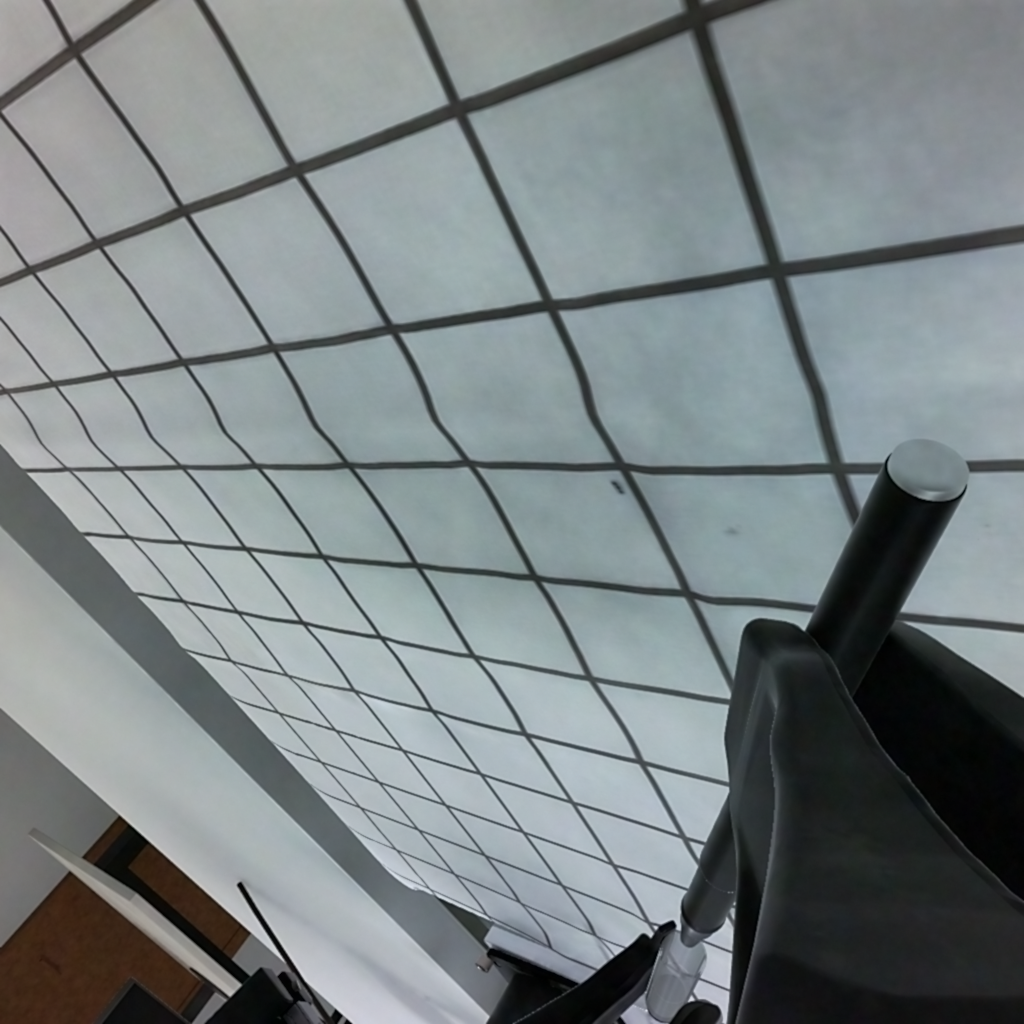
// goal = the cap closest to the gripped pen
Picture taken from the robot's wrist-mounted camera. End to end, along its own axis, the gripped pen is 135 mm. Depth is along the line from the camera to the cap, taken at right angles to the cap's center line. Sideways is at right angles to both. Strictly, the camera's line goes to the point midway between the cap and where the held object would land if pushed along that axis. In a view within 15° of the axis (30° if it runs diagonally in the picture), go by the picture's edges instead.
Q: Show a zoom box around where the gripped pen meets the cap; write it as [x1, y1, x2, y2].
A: [610, 840, 750, 980]
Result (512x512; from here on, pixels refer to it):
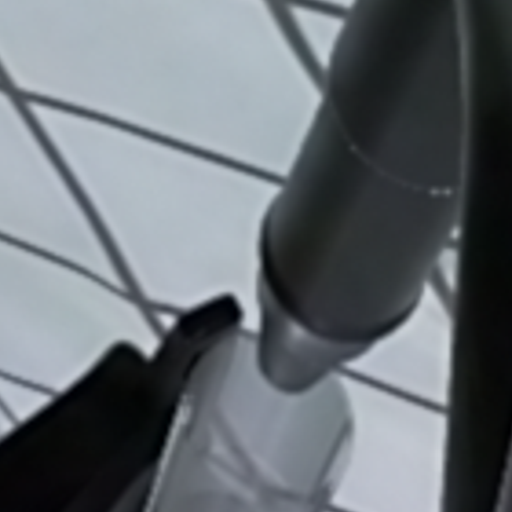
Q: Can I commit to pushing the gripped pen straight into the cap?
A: No. Tilt the gripped pen's back end 4° toward the camera, pivoting on its leading end. Then push it straight in.
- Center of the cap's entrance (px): (269,419)
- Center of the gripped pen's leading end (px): (288,362)
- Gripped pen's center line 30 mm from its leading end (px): (396,149)
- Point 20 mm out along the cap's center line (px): (312,313)
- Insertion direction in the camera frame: [0.03, 0.64, 0.77]
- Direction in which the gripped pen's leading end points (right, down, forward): [-0.04, 0.68, 0.73]
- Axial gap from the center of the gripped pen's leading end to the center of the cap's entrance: 12 mm
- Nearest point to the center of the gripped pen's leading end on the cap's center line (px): (293,360)
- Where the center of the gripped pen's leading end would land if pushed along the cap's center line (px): (264,421)
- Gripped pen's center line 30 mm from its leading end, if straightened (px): (360,180)
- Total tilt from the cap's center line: 5°
